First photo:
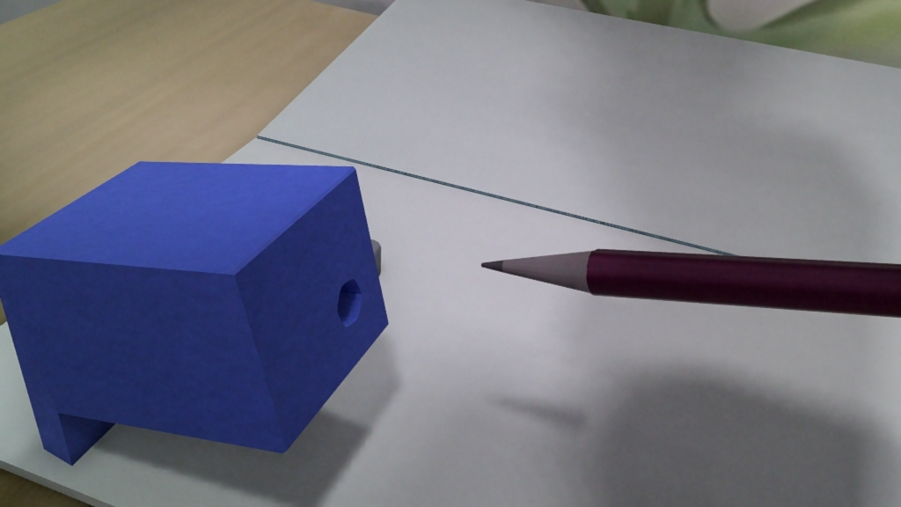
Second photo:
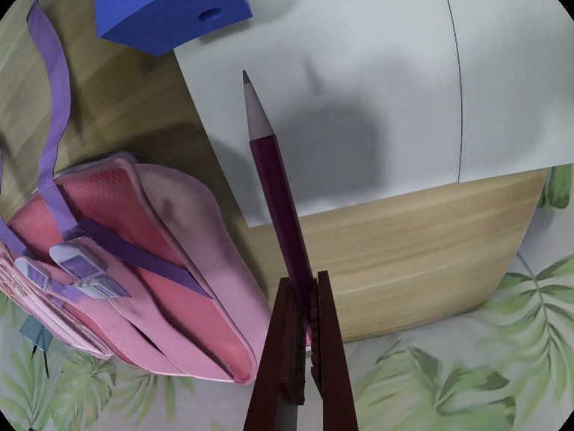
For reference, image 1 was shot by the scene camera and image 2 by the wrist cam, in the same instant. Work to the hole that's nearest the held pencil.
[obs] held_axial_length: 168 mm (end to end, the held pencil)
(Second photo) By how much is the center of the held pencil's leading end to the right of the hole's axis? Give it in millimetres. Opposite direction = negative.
5.2

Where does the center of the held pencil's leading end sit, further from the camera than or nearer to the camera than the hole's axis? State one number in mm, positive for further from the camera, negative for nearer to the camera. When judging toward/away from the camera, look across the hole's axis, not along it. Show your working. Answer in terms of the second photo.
The second photo: leading end at [243, 70], hole at [211, 15]
The first photo: leading end at [481, 264], hole at [349, 302]
Let g be the gap along the axis, d the offset away from the second photo's camera, and s the offset to the right in the second photo
s ≈ 5.2 mm
In the second photo it looks 18.7 mm out along the axis: 0.87 g + 0.5 d - 0.02 s = 18.7
In the first photo it looks -9.3 mm across the axis (down is positive): 0.92 d - 0.4 s = -9.3
Solving: g = 26.1 mm, d = -7.8 mm
=> -7.8

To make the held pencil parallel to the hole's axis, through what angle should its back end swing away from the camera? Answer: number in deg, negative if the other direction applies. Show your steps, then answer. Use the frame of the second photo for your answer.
If it were straight, the held pencil would be seen about 75° from end-on
It's seen about 74° from end-on
Its back end leans 75 - 74 = 1° nearer to the camera, so its leading end points further from the camera
=> 1

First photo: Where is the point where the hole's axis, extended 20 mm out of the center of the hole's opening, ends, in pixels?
[443, 311]

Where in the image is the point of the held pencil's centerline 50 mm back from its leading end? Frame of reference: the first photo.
[766, 282]

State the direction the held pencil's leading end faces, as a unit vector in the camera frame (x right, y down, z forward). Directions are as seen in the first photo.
[-0.91, -0.05, 0.41]

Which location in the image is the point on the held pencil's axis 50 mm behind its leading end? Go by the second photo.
[287, 226]

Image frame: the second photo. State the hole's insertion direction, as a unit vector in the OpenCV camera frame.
[-0.25, -0.90, -0.36]

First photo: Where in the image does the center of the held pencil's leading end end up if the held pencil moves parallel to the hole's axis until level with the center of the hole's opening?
[358, 256]
